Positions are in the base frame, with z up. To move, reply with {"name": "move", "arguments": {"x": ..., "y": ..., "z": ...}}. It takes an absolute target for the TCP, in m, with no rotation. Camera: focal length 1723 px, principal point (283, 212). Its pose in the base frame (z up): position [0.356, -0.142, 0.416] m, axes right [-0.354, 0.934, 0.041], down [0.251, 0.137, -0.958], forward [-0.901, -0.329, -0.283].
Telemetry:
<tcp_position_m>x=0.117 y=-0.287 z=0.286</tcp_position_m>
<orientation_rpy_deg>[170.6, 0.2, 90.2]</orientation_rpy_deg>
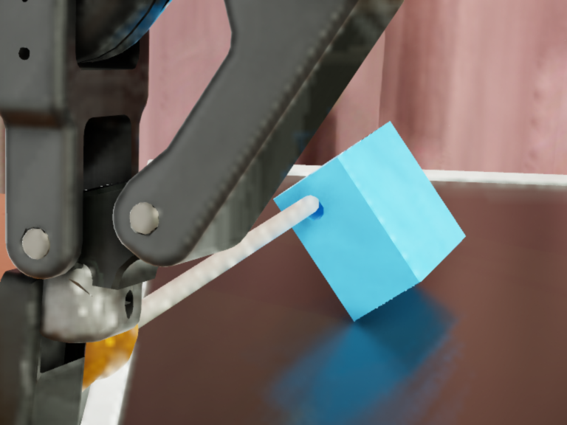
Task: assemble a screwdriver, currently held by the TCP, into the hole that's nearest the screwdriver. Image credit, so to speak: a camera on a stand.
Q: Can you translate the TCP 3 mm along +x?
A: {"name": "move", "arguments": {"x": 0.120, "y": -0.287, "z": 0.286}}
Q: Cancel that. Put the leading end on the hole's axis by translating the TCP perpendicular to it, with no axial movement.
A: {"name": "move", "arguments": {"x": 0.117, "y": -0.288, "z": 0.283}}
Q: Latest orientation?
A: [170.6, 0.2, 90.2]
